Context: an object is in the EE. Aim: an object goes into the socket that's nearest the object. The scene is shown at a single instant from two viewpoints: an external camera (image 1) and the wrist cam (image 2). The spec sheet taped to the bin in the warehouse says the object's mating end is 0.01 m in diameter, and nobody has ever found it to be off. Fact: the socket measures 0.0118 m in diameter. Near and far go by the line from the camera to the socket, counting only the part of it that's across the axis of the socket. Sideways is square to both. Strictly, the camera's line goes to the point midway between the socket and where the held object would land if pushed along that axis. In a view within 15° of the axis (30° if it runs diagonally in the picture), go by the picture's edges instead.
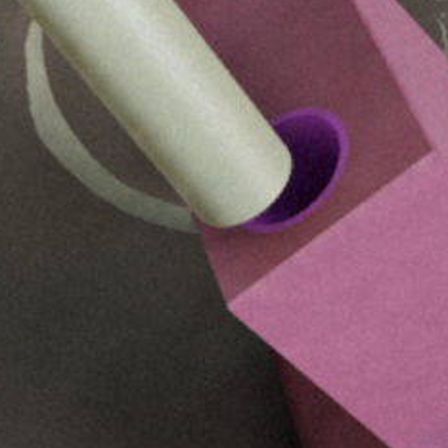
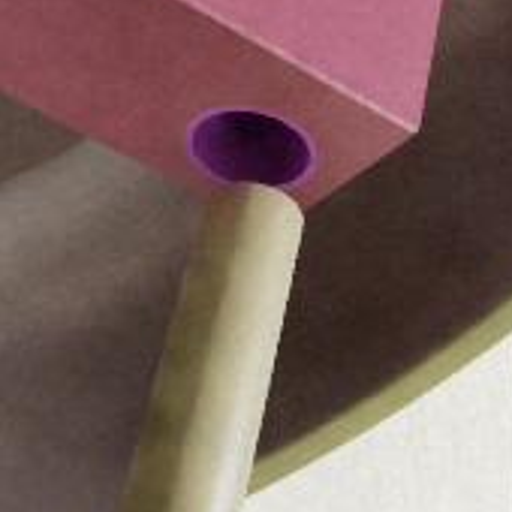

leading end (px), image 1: [242, 181]
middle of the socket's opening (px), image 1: [286, 169]
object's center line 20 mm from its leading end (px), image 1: [127, 38]
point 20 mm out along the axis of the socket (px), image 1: [159, 49]
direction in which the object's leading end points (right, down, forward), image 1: [0.42, 0.68, 0.61]
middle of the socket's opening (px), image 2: [250, 150]
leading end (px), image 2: [252, 217]
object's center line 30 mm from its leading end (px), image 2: [188, 477]
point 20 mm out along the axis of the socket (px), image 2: [206, 324]
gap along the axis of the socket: 4.9 mm
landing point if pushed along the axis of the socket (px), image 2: [262, 177]
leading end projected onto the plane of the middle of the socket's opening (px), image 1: [272, 209]
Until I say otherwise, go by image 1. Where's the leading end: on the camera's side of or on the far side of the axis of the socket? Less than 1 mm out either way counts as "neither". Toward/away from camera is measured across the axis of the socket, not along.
camera's side
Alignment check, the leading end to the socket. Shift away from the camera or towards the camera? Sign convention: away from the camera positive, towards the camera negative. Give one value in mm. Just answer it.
2.4
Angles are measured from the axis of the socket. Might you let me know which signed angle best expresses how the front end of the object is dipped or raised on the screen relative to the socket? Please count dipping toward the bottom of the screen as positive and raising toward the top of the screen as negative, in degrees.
+7°
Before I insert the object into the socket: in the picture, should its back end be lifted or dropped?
Dropped
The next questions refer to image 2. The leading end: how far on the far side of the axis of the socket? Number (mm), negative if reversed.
3.9
